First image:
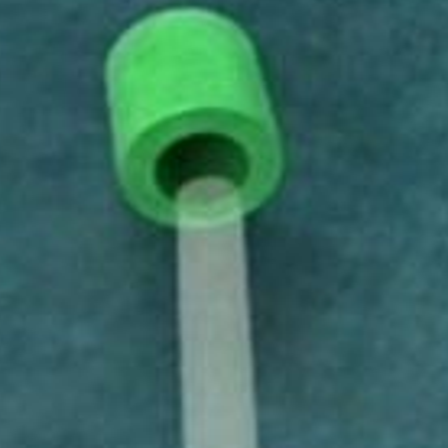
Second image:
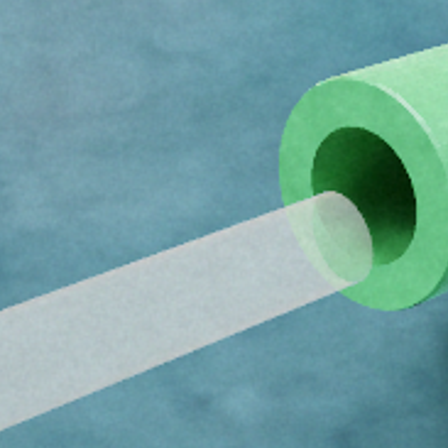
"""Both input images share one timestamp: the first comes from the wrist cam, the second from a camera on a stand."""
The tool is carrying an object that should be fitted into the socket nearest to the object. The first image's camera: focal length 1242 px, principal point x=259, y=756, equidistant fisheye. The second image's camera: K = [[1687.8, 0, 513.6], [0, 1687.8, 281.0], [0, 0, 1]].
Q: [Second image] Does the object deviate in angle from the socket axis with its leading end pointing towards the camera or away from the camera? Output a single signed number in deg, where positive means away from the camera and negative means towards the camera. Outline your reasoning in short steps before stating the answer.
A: If it were straight, the object would be seen about 48° from end-on
It's seen about 56° from end-on
Its rear end leans 56 - 48 = 8° away from the camera, so its leading end points towards the camera
Answer: -8
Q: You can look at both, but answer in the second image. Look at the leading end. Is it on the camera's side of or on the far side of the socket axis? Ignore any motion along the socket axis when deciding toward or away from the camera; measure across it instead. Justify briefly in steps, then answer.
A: The second image: leading end at x=342, y=237, socket at x=363, y=196
The first image: leading end at x=209, y=198, socket at x=201, y=169
Let g be the gap along the axis, d the offset away from the second image's camera, and s the offset downward in the second image
s ≈ 3.5 mm
In the second image it looks 3.9 mm out along the axis: 0.73 g + 0.68 d - 0.01 s = 3.9
In the first image it looks 0.2 mm across the axis (right is positive): -0.78 d + 0.63 s = 0.2
Solving: g = 3.0 mm, d = 2.6 mm
Answer: Far side
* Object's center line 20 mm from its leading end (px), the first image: x=213, y=288
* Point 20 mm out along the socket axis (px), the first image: x=217, y=247
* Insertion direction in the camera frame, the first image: [-0.15, -0.91, 0.38]
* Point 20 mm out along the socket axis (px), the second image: x=233, y=244
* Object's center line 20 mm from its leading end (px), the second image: x=196, y=293
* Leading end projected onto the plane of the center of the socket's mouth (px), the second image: x=359, y=230
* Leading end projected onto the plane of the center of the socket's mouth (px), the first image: x=206, y=188
